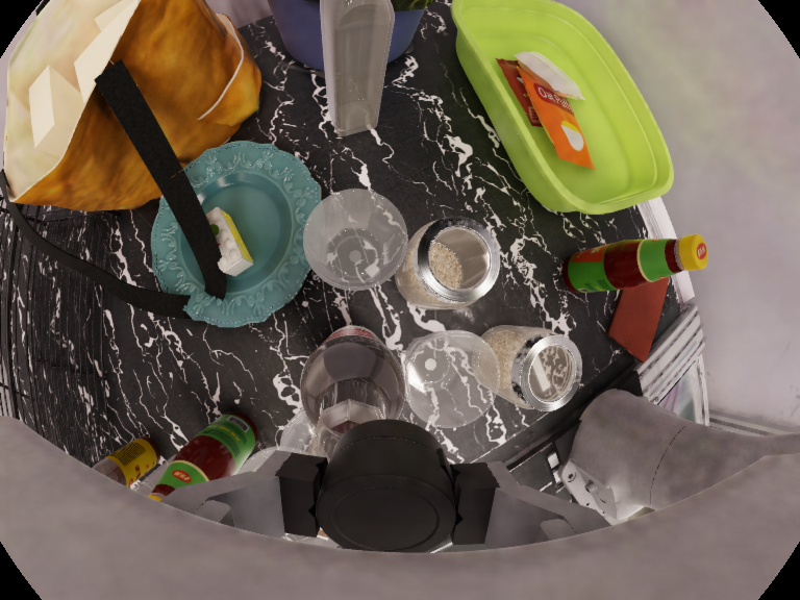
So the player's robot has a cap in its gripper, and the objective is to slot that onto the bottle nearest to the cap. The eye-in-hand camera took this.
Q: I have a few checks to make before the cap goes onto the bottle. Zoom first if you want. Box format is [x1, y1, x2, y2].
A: [270, 300, 520, 550]
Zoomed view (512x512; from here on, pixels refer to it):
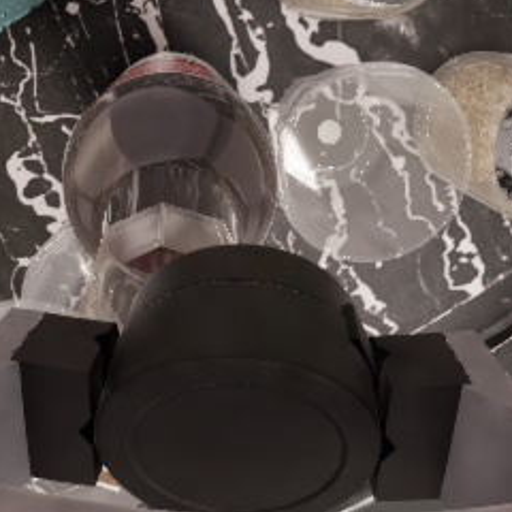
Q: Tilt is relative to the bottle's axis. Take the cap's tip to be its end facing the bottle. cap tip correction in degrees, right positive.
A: -9
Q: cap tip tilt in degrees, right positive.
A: 9
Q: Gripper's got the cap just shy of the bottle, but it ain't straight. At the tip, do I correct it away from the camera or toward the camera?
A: Away
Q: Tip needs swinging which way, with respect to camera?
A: Away from the camera.
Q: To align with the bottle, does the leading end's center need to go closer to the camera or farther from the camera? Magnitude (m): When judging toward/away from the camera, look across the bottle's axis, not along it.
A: 0.0004 m farther
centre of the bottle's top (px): (169, 325)
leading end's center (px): (243, 336)
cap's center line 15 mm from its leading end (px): (239, 410)
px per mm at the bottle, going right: 6.6
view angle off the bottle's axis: 26°
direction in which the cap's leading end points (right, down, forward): [0.01, -0.19, 0.98]
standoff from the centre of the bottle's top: 0.0071 m
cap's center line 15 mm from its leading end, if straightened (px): (256, 389)
